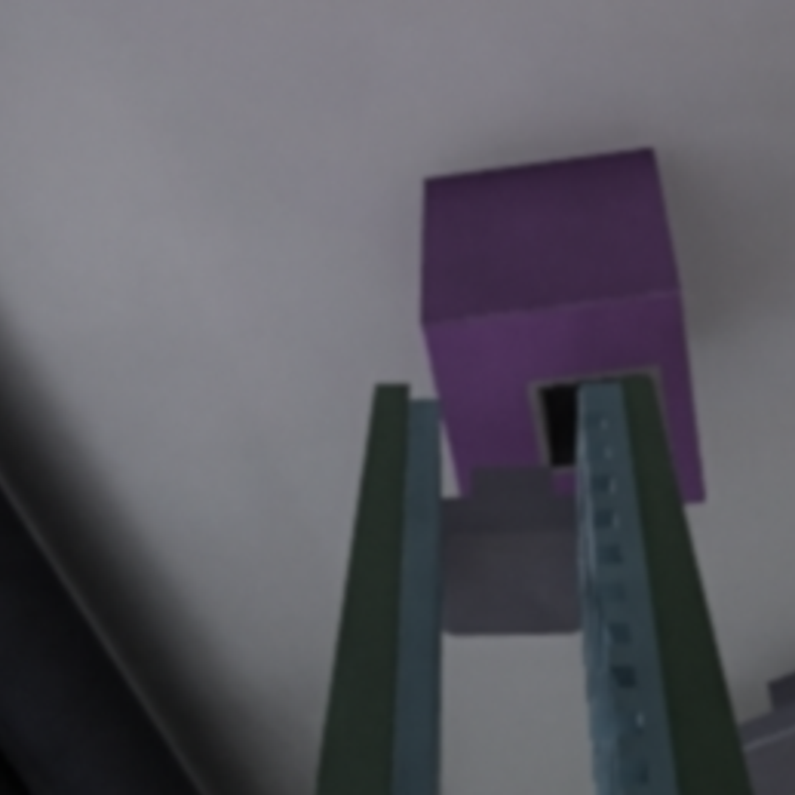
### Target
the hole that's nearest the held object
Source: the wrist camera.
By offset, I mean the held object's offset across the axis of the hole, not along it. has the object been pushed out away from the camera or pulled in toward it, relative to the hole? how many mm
pulled in toward the camera, 4.2 mm
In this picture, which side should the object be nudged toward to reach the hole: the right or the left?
It should be nudged toward the right.
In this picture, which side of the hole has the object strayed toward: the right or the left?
It has strayed toward the left.
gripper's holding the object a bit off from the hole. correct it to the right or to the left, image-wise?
to the right
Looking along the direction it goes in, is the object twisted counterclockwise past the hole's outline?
No.
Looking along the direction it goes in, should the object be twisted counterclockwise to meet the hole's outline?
Yes.
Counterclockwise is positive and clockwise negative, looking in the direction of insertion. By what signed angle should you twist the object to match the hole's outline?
+8.8°
